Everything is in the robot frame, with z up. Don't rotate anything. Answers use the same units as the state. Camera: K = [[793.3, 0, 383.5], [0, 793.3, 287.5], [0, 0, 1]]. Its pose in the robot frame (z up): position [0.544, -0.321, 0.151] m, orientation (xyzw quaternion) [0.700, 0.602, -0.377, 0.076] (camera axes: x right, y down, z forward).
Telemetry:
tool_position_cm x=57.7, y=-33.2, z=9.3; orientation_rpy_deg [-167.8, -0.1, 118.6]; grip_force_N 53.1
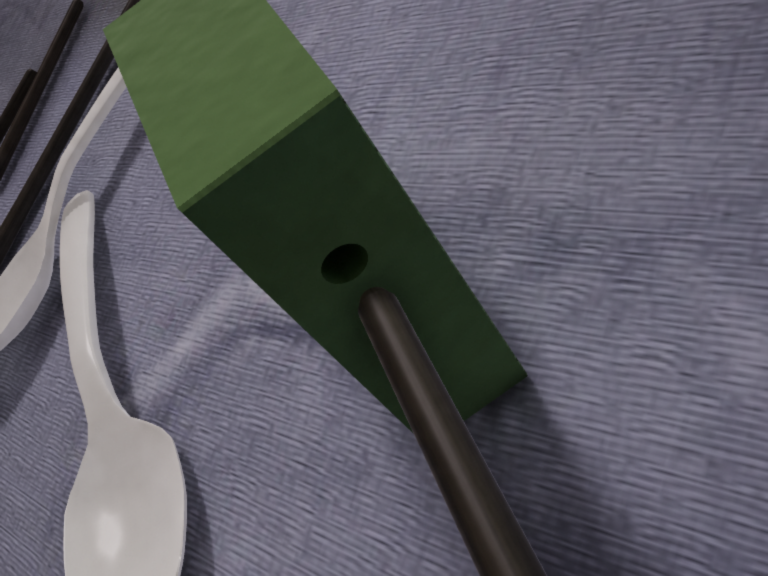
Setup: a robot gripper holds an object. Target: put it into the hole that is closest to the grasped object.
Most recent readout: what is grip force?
53.1 N
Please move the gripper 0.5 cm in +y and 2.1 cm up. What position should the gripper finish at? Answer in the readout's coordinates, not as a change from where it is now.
x=57.7, y=-32.7, z=11.4
